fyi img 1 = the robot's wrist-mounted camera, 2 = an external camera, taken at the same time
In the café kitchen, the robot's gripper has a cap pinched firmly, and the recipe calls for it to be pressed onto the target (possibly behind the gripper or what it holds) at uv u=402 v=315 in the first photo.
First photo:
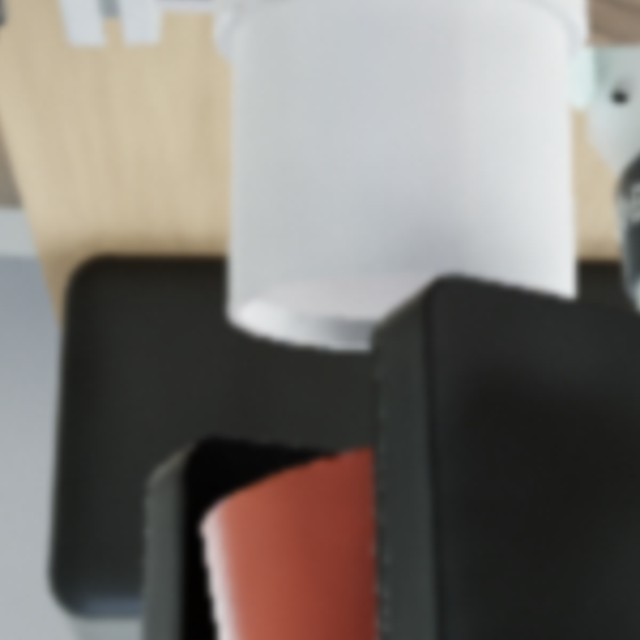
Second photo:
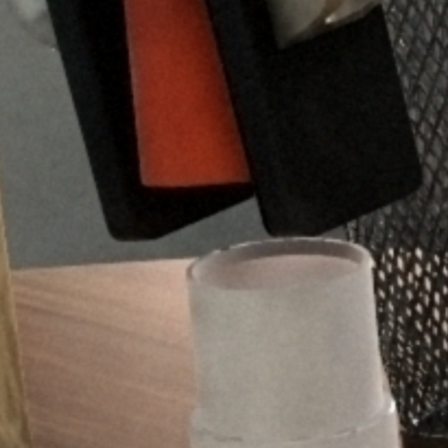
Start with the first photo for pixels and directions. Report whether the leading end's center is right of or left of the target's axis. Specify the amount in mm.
Right, 1 mm
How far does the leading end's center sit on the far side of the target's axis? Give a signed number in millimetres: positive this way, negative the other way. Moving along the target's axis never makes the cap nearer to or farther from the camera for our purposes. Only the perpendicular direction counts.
-3
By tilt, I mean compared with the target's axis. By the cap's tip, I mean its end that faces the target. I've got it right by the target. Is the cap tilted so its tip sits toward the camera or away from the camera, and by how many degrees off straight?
Tip away from the camera, 4°
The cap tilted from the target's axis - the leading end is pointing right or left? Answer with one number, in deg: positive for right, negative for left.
-10
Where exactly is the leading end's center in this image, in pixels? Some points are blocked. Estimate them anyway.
(413, 485)
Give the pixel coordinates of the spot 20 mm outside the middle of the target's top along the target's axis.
(406, 631)
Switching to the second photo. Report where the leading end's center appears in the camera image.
(248, 173)
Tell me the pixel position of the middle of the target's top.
(278, 263)
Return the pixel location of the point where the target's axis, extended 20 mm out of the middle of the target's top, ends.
(263, 107)
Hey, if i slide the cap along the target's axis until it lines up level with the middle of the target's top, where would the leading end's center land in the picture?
(257, 262)
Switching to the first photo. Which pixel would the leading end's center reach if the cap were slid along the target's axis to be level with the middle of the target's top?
(410, 305)
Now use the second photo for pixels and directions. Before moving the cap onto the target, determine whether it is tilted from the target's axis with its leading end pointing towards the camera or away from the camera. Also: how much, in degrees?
Towards, 11 deg
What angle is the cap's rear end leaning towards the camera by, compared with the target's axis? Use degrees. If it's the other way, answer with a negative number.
-11
